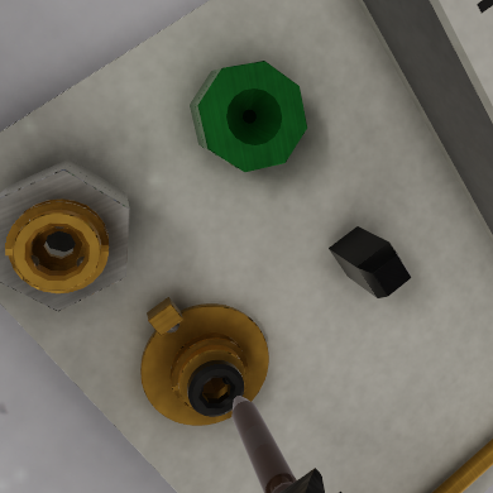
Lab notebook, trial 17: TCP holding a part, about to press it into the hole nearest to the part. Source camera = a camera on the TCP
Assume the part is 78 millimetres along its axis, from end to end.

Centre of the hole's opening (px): (217, 392)
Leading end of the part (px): (238, 400)
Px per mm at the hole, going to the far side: 2.8
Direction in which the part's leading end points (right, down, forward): [-0.34, -0.08, 0.94]
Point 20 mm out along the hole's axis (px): (228, 420)
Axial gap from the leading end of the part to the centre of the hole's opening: 9 mm
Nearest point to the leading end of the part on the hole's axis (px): (222, 404)
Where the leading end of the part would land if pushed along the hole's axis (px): (233, 388)

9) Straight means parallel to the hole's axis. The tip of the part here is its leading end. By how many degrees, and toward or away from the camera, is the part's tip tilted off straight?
5 degrees, away from the camera.
